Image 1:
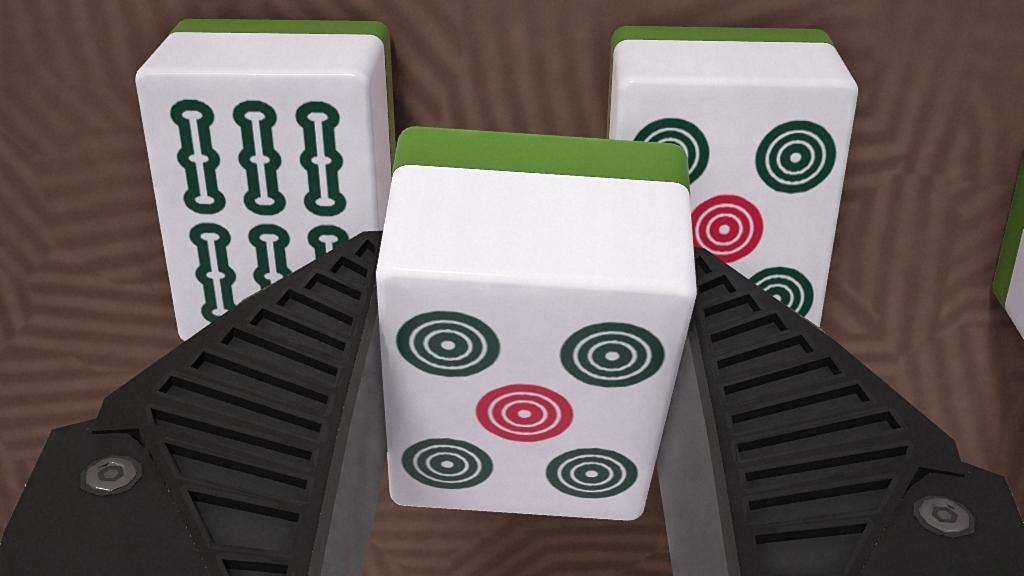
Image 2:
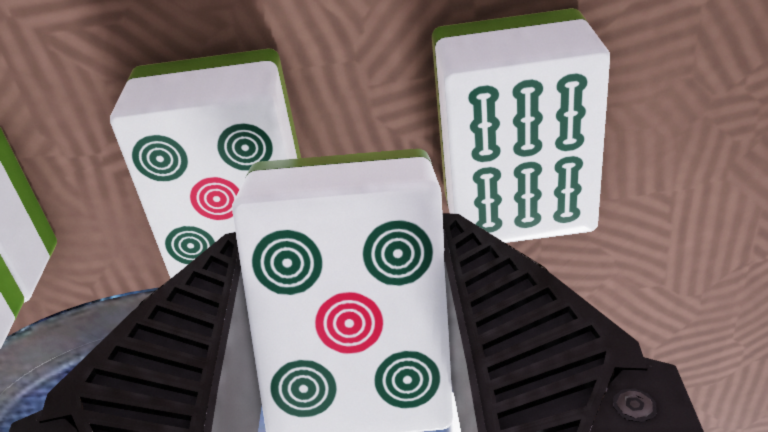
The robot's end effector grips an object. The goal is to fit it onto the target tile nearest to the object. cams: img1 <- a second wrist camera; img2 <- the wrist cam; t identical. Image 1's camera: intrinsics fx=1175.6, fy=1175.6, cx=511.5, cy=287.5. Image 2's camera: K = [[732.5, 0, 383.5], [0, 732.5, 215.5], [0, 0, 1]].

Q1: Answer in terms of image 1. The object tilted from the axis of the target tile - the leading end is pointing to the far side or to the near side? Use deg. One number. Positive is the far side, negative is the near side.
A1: -17
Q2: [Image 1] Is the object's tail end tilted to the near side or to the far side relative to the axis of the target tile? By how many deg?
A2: Far side, 17 degrees
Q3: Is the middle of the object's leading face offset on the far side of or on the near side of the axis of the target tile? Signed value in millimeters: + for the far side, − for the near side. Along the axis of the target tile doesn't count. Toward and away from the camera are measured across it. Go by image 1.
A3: -10.3
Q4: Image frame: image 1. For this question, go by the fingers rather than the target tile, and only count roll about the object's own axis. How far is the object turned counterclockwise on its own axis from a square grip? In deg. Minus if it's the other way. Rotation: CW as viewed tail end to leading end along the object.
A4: -1
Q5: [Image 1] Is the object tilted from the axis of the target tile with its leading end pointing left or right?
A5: Right
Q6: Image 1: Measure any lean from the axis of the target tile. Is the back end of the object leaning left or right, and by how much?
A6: Left, 3°
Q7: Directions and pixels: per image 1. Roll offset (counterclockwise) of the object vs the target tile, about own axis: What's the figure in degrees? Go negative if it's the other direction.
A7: -3
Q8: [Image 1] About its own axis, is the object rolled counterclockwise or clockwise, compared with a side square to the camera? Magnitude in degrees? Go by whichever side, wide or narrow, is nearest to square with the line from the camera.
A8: Clockwise, 1 degree
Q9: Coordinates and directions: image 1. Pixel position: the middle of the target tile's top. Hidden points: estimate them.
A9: (724, 229)
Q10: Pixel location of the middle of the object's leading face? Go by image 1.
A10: (532, 266)
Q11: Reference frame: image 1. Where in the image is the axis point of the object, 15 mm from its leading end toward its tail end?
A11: (528, 351)
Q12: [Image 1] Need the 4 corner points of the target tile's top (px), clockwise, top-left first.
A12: (618, 76), (863, 81), (816, 362), (603, 357)
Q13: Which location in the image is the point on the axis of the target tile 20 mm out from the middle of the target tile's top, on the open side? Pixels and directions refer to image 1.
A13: (740, 294)
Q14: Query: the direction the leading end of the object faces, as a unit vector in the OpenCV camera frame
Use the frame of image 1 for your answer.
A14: [0.05, -0.74, 0.67]
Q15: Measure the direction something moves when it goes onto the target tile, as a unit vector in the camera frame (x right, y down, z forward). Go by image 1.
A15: [0.04, -0.51, 0.86]
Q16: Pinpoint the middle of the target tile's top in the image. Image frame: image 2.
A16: (217, 199)
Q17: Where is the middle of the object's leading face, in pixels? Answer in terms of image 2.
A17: (349, 267)
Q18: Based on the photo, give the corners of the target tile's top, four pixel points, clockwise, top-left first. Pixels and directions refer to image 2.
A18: (104, 115), (271, 93), (311, 270), (171, 287)
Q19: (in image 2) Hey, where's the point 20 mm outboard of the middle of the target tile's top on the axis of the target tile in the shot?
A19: (205, 254)
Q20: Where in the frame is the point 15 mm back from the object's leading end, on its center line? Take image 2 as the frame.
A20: (349, 298)
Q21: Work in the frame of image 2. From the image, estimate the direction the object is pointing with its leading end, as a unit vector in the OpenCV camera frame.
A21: [-0.04, -0.33, 0.94]
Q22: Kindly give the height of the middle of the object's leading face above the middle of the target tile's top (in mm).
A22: 23.5 mm
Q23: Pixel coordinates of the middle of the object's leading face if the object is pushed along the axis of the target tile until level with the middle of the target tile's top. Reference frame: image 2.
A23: (347, 203)
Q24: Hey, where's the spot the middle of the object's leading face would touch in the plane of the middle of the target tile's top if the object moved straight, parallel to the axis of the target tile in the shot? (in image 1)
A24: (535, 192)
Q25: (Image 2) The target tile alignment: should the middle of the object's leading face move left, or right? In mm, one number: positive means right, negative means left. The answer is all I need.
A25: -30.2
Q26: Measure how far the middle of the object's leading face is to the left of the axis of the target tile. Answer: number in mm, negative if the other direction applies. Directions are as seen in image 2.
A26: -30.2
